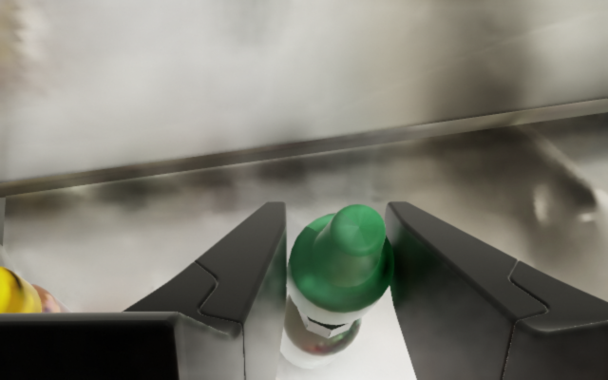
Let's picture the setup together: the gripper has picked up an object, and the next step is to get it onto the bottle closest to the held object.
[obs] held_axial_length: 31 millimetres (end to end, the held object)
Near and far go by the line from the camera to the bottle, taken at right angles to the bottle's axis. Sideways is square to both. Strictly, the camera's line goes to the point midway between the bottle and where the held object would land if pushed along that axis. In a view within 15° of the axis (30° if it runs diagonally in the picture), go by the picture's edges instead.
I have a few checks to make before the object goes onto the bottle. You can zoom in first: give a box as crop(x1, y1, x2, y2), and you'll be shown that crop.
crop(220, 180, 410, 370)
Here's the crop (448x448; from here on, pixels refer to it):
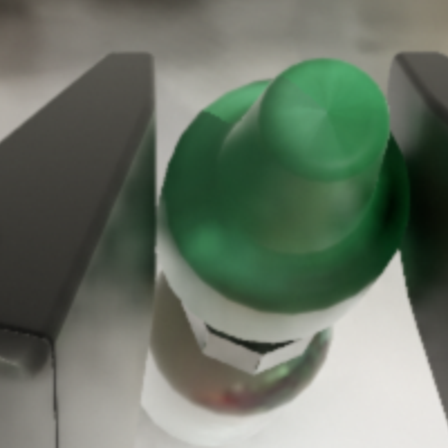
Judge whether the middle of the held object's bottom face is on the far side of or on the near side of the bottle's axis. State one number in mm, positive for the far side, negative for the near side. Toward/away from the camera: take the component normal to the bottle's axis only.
-3
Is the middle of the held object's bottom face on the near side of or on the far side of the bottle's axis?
Near side
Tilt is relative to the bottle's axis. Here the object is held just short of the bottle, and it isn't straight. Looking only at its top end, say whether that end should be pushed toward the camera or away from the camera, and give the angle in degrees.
Away from the camera, 1.6°
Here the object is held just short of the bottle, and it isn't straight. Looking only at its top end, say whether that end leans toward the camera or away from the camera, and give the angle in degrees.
Toward the camera, 1.6°
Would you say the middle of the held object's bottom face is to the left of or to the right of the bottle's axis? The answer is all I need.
Left
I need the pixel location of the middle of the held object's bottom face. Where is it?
(268, 230)
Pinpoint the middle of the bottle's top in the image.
(260, 278)
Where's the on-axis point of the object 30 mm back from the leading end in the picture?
(304, 109)
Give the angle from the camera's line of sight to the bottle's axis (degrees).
15.7°
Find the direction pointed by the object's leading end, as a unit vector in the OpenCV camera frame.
[-0.03, 0.42, 0.91]
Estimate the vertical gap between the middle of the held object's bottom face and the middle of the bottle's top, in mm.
25 mm
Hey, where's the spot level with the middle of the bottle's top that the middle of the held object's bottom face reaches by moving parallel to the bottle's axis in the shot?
(244, 298)
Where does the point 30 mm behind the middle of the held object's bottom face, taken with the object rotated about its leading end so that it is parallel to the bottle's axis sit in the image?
(315, 101)
